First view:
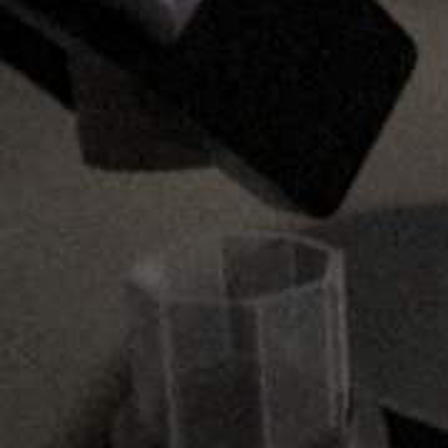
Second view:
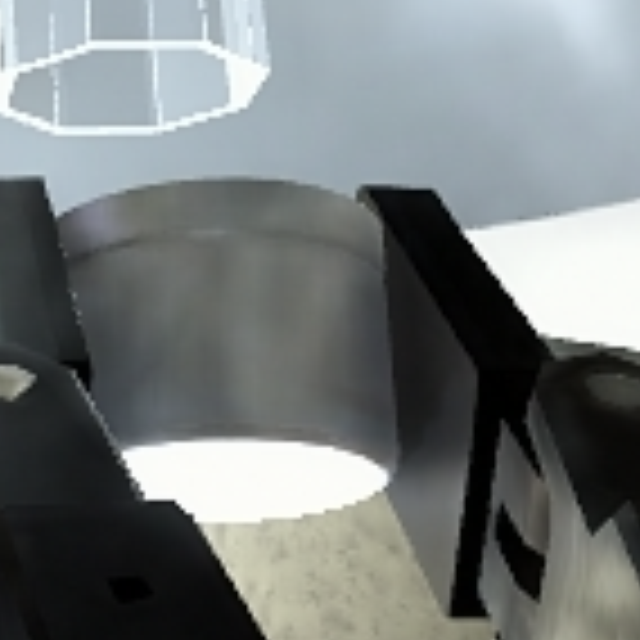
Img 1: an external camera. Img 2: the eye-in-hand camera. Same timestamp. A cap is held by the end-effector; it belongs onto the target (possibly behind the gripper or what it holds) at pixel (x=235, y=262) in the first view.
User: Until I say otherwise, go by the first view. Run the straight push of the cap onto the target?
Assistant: Not yet. Swing the cap's tail end 4° right and 5° away from the camera, pivoting on its leading end. Move the cap 2.4 mm right and 5.8 mm toward the camera. Then push it straight on.
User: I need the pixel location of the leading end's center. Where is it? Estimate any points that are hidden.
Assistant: (207, 137)
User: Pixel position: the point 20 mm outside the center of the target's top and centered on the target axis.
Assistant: (224, 94)
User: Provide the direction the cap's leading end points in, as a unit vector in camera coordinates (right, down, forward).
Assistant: [0.15, 0.96, 0.22]
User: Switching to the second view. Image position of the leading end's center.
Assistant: (204, 244)
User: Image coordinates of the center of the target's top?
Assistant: (126, 91)
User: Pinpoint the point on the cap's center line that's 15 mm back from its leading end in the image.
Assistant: (216, 407)
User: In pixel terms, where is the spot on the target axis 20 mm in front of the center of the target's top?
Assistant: (142, 303)
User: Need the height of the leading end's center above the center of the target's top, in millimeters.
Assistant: 14.5
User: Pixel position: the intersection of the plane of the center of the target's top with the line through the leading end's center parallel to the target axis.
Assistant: (191, 93)
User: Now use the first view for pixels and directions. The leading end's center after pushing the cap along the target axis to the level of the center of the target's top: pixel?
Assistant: (214, 248)
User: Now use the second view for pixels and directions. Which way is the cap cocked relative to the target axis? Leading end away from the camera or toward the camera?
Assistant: away
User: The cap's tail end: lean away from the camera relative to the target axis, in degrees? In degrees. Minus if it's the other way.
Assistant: -7
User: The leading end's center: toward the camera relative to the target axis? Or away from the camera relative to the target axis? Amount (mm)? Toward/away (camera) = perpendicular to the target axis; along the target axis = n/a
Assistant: 2.0 mm away
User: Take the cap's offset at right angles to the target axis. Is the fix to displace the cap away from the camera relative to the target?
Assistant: No
